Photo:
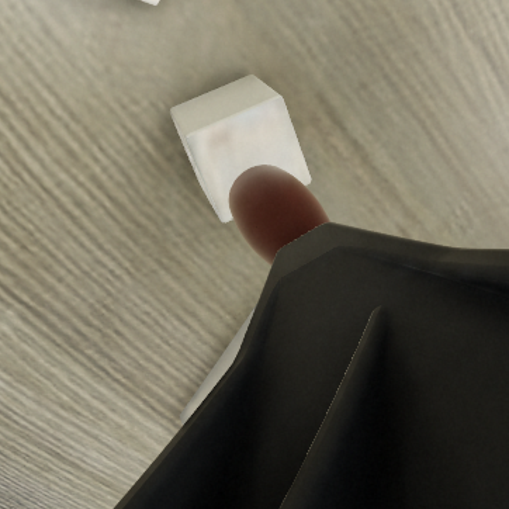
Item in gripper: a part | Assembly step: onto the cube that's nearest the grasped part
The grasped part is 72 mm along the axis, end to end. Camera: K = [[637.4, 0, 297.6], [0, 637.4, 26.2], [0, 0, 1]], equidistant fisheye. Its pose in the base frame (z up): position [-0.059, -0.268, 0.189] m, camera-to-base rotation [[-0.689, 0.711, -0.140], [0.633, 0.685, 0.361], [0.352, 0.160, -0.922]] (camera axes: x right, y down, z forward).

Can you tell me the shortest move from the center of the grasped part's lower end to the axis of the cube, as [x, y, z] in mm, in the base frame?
[-3.7, 0.3, 0.0]
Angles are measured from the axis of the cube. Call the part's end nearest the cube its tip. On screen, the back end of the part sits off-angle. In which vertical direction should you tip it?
Down
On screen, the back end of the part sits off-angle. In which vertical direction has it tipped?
Up
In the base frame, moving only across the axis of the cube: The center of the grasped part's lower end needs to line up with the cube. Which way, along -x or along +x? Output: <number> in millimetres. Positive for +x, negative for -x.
-4
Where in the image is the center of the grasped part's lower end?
[262, 197]
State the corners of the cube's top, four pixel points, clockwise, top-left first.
[185, 138], [283, 95], [314, 183], [223, 226]
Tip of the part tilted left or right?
Right
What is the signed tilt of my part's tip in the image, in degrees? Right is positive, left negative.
3°
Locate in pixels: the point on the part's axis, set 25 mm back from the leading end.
[290, 231]
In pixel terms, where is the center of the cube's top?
[252, 162]
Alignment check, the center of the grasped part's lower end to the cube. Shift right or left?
Right
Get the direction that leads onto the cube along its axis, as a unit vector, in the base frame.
[0.00, 0.00, -1.00]
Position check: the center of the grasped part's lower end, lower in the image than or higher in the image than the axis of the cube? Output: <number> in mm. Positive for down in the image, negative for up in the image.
2
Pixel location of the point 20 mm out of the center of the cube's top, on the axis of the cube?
[275, 190]
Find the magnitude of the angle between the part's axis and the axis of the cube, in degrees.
7°
